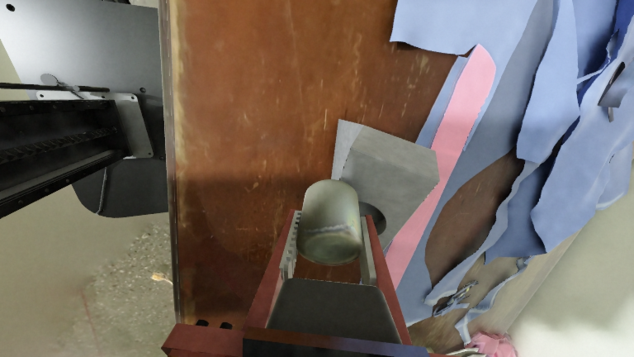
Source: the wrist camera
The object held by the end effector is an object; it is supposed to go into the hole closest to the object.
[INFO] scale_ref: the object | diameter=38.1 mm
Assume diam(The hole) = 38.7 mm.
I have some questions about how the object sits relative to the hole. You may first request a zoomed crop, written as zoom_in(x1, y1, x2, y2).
zoom_in(240, 80, 410, 250)
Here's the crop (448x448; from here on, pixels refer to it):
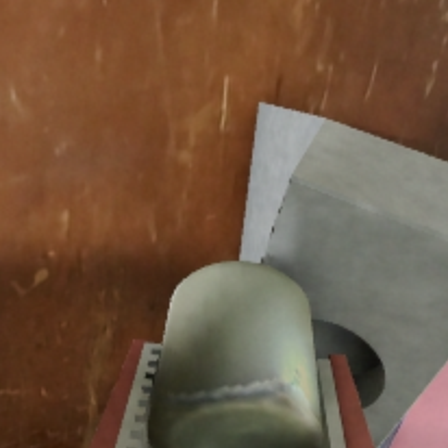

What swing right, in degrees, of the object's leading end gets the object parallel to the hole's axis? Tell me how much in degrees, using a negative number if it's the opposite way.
18.0

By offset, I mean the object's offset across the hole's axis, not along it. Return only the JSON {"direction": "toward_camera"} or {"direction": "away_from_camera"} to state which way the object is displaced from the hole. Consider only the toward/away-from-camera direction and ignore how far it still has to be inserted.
{"direction": "toward_camera"}

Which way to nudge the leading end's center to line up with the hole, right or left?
right
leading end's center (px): (239, 311)
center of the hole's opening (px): (318, 368)
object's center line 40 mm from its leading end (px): (233, 443)
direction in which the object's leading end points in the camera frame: [0.09, -0.63, 0.77]
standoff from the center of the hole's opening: 1.11 cm
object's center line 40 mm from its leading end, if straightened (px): (177, 425)
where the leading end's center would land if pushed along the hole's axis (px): (251, 287)
